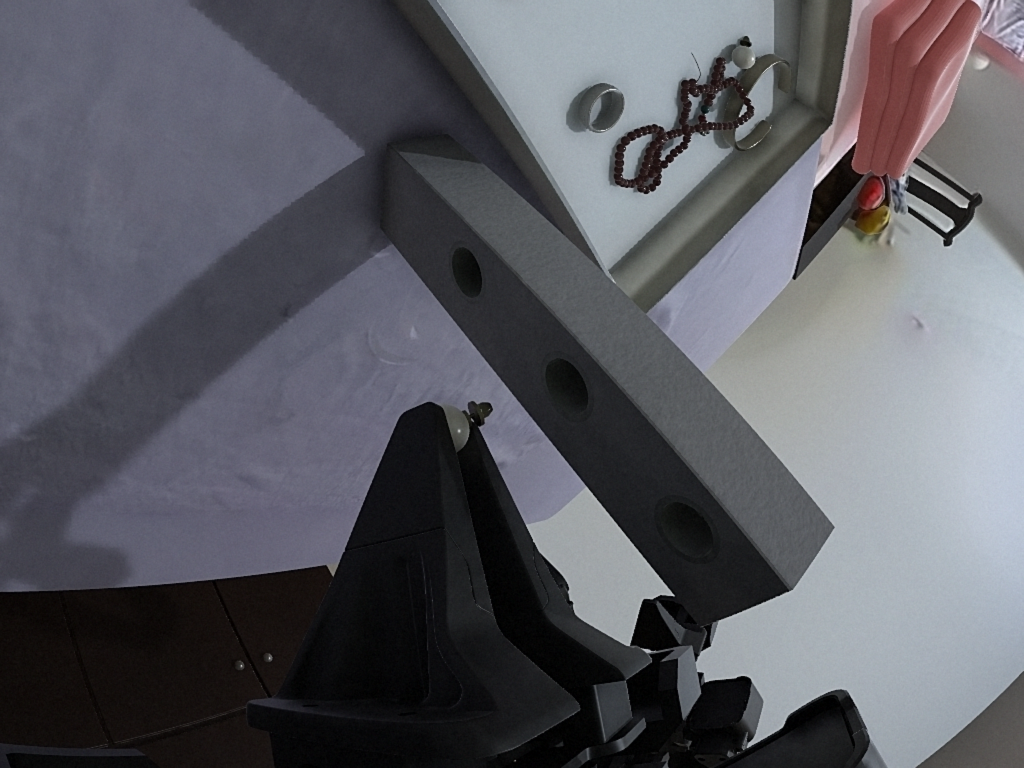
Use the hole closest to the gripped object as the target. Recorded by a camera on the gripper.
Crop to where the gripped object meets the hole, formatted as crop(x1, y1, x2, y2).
crop(400, 240, 650, 490)
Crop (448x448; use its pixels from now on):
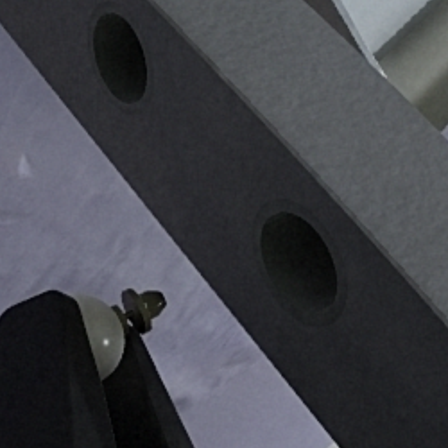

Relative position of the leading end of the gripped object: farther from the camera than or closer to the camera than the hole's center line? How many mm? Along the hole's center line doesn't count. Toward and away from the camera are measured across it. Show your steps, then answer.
Leading end at (163, 298), hole at (297, 263)
Gap along the axis ≈ 13.3 mm
Pushed straight in, it lands at (234, 263)
Its miss has a component of 56.1 px farther from the camera
Scale that way ≈ 3.9 px/mm
Offset = 56.1 / 3.9 = 14.4 mm
Final answer: farther, 14.4 mm

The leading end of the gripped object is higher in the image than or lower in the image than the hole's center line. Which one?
higher

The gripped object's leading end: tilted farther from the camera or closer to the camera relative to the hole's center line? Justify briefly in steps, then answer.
If it were straight, the gripped object would be seen about 63° from end-on
It's seen about 71° from end-on
Its tail end leans 71 - 63 = 8° farther from the camera, so its leading end points closer to the camera
Final answer: closer
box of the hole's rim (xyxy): [260, 211, 337, 314]
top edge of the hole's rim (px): (272, 214)
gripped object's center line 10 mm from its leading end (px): (102, 328)
